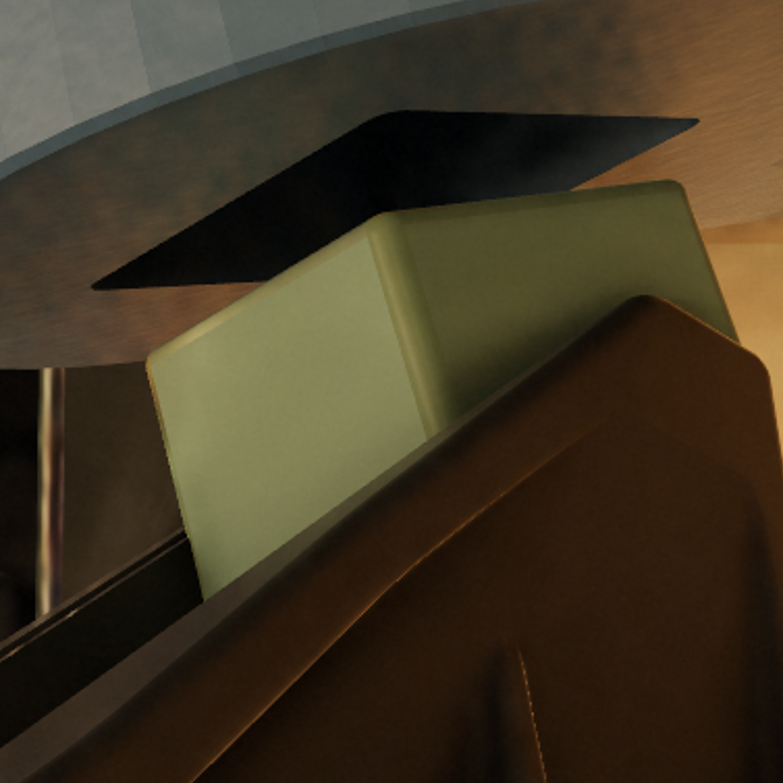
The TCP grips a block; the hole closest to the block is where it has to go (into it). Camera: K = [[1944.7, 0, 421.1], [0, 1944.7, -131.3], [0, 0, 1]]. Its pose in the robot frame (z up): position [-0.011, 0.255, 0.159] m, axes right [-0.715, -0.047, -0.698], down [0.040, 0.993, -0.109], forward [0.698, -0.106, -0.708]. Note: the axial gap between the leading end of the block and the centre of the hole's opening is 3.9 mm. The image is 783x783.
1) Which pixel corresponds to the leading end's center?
(410, 263)
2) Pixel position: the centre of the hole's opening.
(397, 204)
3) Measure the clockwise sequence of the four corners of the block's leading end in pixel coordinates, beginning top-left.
(131, 355), (377, 208), (689, 170), (436, 304)
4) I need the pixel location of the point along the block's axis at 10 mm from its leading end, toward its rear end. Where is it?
(452, 400)
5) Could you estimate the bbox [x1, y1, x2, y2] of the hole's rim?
[77, 109, 711, 292]
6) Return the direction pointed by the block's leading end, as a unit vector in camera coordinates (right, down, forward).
[-0.29, -0.89, 0.36]
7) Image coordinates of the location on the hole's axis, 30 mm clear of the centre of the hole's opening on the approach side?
(515, 640)
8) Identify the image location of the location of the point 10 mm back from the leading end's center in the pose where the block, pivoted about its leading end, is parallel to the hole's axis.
(448, 401)
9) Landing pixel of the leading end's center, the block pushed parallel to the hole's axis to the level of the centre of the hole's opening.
(396, 211)
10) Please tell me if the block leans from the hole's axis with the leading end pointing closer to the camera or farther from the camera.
closer
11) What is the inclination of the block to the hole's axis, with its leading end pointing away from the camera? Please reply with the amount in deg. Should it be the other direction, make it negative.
-1.8
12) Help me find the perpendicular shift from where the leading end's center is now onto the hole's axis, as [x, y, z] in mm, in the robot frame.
[-1.3, -0.6, 1.2]
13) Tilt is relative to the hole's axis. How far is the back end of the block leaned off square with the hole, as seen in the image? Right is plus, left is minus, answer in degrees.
1.8°
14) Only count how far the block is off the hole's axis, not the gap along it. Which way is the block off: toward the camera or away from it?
Away from the camera, 1.8 mm.
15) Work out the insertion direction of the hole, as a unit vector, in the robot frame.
[0.43, -0.91, 0.00]
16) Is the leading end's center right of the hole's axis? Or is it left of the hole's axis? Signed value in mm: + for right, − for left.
-0.2
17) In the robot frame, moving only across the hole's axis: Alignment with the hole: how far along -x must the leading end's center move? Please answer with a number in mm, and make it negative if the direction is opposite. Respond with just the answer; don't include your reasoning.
1.3
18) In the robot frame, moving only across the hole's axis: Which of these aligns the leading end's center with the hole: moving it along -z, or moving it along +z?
+z
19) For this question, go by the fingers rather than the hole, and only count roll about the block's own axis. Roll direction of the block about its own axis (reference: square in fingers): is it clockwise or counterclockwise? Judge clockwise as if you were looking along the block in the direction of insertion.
counterclockwise
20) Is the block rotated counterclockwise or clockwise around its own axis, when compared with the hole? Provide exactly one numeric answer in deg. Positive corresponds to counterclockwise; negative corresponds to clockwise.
4.9
